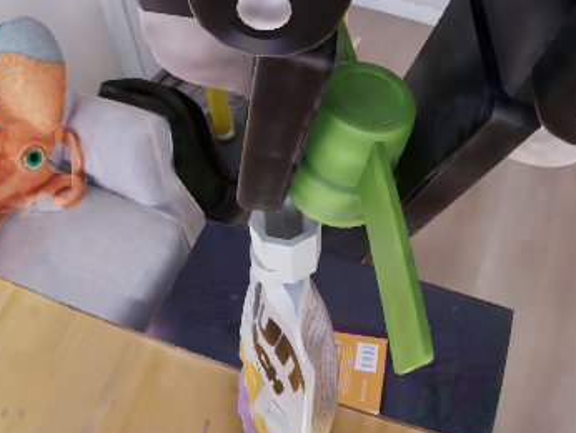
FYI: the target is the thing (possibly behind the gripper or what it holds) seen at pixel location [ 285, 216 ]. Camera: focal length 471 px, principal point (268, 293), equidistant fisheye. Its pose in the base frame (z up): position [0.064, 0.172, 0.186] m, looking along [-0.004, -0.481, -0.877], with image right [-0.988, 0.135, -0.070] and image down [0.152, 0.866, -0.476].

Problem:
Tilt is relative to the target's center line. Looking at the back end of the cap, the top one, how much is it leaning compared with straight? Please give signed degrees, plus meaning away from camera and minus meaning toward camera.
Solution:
-10°
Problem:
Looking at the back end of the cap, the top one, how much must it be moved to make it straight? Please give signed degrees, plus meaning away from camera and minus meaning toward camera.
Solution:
+10°
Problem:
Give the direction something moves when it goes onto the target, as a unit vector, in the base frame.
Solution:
[0.00, 0.00, -1.00]
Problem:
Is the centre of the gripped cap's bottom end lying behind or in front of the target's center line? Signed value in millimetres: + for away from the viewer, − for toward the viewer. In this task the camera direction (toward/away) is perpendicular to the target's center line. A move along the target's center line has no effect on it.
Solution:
2.0
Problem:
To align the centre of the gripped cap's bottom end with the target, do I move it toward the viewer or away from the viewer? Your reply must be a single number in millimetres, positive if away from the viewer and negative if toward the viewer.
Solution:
-2.0
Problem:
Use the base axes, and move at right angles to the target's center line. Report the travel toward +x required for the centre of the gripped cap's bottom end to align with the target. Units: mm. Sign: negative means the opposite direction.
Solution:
8.8
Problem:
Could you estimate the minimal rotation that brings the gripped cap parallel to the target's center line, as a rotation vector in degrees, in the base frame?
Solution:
[11, 6, 0]
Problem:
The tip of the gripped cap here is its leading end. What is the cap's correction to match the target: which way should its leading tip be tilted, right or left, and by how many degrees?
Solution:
Right, 8 degrees
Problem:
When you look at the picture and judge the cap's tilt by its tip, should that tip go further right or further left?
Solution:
The tip should go further right.
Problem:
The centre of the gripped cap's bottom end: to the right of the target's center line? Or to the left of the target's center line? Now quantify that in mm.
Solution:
8.6 mm right
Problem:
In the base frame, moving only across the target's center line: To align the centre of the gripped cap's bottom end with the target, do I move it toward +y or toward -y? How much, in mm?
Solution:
0.3 mm +y
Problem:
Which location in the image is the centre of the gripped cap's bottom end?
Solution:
(338, 177)
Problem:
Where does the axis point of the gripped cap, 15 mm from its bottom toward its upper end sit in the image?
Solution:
(358, 118)
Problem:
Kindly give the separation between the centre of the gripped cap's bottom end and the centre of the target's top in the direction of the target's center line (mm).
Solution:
7.8
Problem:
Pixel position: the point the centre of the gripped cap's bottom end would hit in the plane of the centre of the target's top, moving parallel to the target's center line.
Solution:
(335, 208)
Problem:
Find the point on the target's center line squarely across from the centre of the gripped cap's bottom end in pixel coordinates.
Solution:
(283, 186)
